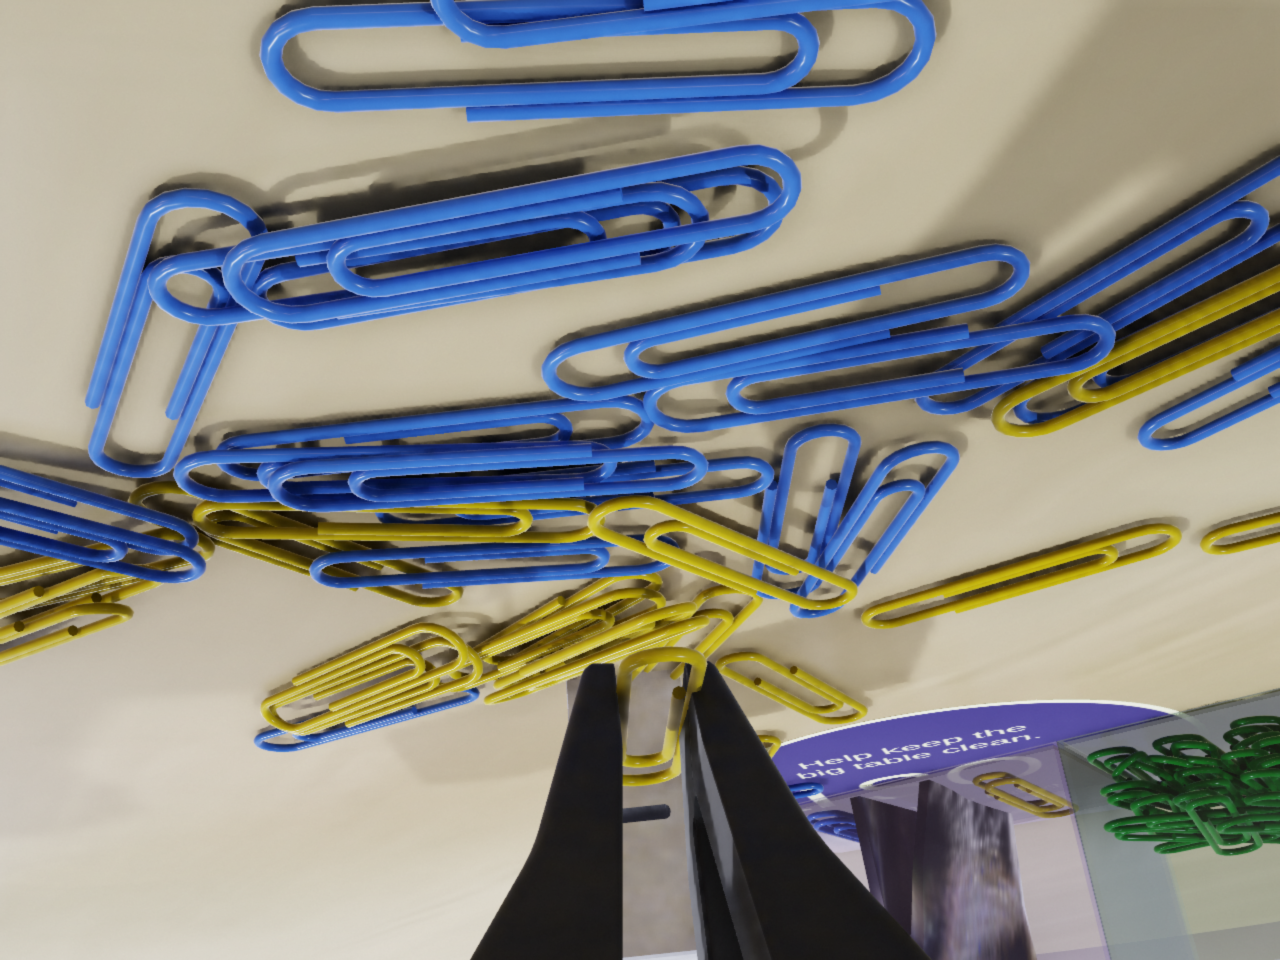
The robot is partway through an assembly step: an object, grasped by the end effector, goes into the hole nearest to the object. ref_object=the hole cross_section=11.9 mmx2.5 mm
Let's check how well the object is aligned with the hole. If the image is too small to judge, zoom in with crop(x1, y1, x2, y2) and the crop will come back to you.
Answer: crop(520, 670, 800, 950)
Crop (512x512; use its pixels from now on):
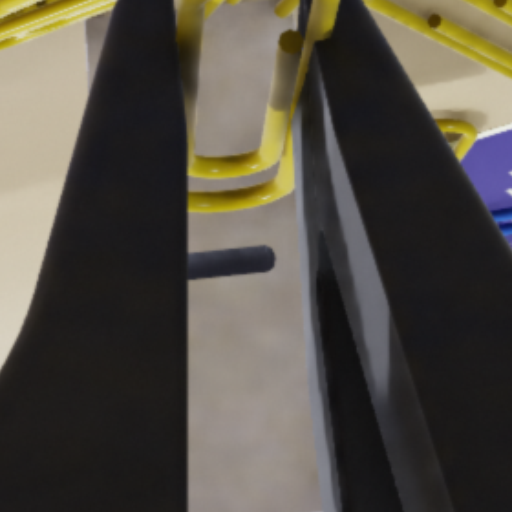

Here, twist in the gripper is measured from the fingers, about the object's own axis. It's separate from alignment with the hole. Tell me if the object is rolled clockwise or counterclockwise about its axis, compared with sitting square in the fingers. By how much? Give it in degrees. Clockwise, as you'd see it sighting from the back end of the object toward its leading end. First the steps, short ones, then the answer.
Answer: Across its leading end, its midline runs from [172, 207] to [269, 199]
Square in the fingers, that would run from [172, 205] to [269, 201]
So it's rolled about 2° counterclockwise
=> Counterclockwise, 2 deg

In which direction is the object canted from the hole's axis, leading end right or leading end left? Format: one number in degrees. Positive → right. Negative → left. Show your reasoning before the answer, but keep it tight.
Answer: Leading end at [220, 203]
30 mm back along its center line: [235, 81]
If it were straight, that would be at [196, 82]
The difference has a component of 39.4 px right
At about 15.83 px/mm, that's 39.4 / 15.83 = 2.5 mm
Its back end leans asin(2.5 / 30) = 5° that way, so its leading end points left
=> -5

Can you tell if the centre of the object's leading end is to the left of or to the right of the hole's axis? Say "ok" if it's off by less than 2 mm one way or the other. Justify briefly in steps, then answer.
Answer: Leading end at [220, 203], hole at [211, 264]
Gap along the axis ≈ 40.0 mm
Pushed straight in, it lands at [243, 315]
Its miss has a component of 31.7 px right
Scale that way ≈ 10.89 px/mm
Offset = 31.7 / 10.89 = 2.9 mm
=> Right

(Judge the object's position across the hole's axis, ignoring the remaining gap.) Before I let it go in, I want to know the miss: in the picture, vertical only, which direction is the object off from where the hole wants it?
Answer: Down

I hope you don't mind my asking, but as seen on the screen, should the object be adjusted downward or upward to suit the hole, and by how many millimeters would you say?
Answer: Upward, 4.7 mm
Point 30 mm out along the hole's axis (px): [191, 177]
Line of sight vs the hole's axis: 13 deg
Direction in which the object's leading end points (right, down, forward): [-0.03, 0.48, 0.88]
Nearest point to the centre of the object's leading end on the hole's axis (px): [182, 143]
